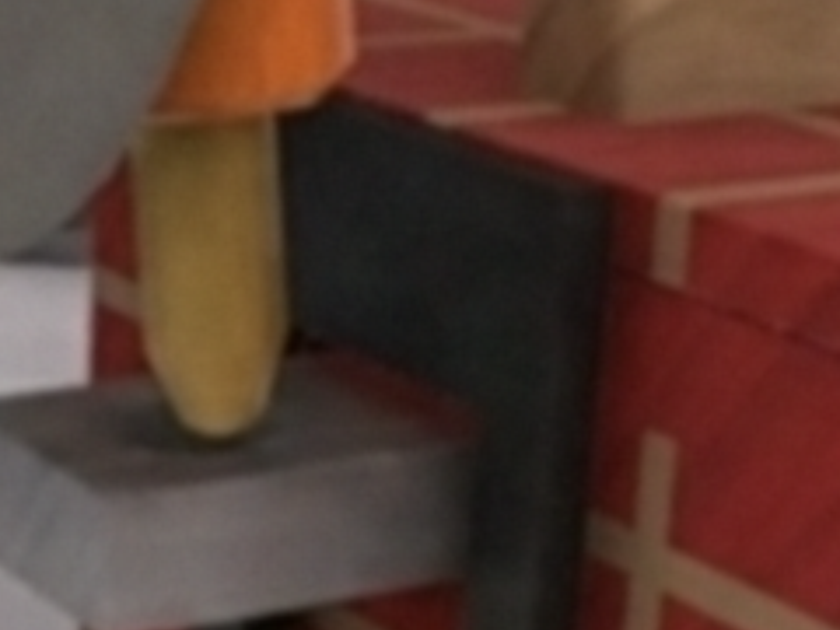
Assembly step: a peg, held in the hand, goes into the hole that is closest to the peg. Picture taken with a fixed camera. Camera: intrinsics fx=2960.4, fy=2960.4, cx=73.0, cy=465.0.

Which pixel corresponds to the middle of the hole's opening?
(188, 423)
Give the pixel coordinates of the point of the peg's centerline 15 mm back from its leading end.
(198, 97)
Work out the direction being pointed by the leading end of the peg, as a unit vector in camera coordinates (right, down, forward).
[0.08, 0.95, 0.29]
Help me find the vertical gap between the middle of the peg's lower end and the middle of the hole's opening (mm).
2.7 mm
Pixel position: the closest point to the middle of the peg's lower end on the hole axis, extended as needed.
(190, 370)
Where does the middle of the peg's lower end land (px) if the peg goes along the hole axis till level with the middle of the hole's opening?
(219, 480)
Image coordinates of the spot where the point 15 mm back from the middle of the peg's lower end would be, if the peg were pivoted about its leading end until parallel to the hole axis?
(237, 98)
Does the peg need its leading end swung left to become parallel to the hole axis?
Yes
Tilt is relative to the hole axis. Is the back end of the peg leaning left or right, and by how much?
Left, 7°
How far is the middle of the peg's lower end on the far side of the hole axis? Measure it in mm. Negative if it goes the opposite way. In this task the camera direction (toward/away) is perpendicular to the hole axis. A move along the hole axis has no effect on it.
-8.3
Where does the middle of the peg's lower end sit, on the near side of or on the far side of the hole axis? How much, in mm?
Near side, 8.3 mm
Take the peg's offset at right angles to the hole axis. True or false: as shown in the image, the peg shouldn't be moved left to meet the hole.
False
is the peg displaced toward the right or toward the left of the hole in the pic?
toward the right
